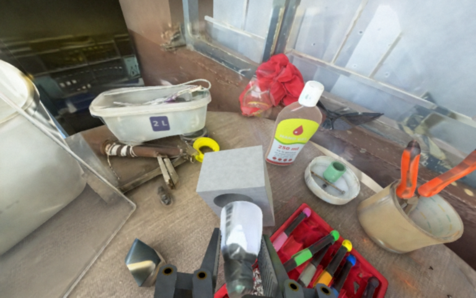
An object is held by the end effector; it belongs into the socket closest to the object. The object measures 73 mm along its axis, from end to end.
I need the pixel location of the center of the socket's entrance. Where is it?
(233, 202)

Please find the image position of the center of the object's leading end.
(241, 210)

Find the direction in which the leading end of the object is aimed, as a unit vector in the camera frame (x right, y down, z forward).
[0.05, -0.64, 0.76]

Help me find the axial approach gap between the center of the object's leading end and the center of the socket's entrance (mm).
7.7

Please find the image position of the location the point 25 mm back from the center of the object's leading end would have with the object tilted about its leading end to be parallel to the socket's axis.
(240, 235)

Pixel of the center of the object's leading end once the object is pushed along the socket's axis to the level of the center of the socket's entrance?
(241, 203)

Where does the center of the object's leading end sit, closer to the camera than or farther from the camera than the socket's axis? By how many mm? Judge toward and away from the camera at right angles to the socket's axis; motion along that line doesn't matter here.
Can't tell exactly from this view: probably between 1.0 mm closer and 10.0 mm farther. A closer look or another angle would help.

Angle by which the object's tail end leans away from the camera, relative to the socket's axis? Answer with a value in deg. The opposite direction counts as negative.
-8.3
